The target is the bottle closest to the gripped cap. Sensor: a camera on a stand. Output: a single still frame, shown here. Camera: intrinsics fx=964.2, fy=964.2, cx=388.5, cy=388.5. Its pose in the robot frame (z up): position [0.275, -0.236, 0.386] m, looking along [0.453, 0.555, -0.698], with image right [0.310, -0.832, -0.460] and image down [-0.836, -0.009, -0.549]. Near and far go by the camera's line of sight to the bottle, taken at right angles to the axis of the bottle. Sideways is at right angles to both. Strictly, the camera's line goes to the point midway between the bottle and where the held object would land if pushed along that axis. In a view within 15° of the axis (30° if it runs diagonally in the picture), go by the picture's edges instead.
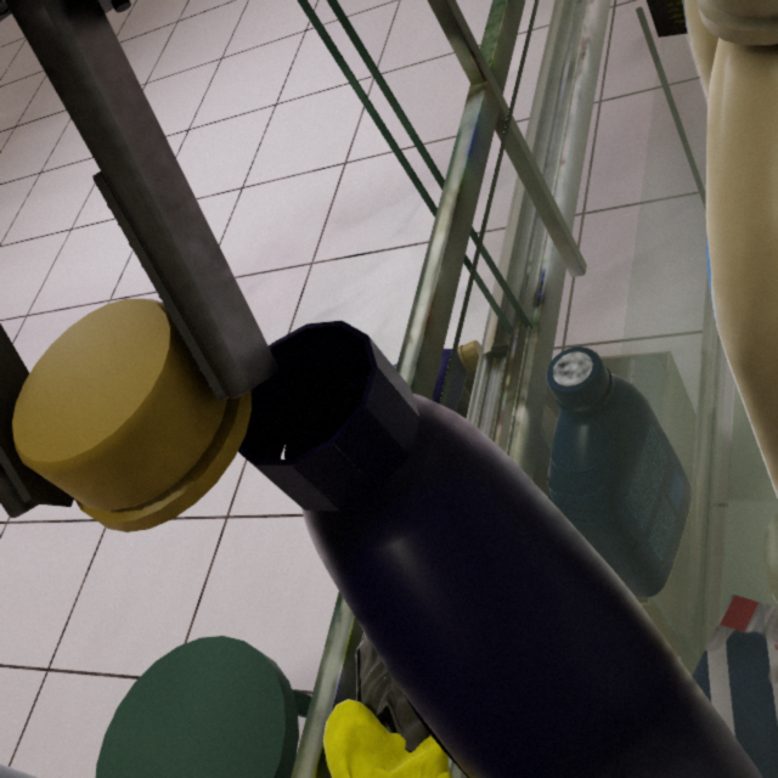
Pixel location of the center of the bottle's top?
(299, 390)
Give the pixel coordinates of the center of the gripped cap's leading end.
(164, 438)
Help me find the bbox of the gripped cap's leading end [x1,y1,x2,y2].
[82, 354, 251, 532]
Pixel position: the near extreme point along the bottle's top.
(347, 428)
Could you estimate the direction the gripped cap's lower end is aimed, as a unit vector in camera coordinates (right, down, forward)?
[0.46, 0.55, 0.70]
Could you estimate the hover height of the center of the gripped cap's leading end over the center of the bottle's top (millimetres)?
11.2 mm
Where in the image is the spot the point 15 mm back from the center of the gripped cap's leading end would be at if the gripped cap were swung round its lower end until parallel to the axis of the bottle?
(120, 402)
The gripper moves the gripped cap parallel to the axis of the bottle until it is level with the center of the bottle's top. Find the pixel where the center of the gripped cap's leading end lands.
(195, 463)
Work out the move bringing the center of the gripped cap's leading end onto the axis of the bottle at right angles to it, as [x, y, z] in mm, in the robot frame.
[20.4, -21.4, 0.0]
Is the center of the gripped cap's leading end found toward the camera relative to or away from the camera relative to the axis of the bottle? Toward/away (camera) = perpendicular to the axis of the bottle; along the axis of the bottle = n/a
Away
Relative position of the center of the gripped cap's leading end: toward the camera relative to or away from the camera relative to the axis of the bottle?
Away
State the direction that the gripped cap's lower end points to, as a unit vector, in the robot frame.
[0.00, 0.00, -1.00]
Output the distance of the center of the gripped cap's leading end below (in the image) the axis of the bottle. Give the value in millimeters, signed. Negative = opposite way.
28.2
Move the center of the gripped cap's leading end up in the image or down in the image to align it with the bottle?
Up
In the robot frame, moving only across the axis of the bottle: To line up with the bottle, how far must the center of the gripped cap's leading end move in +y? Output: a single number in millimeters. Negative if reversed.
-21.4
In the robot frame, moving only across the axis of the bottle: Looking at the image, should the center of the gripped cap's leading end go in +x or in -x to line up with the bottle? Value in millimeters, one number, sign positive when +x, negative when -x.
20.4
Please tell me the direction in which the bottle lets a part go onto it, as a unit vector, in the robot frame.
[0.00, 0.00, -1.00]
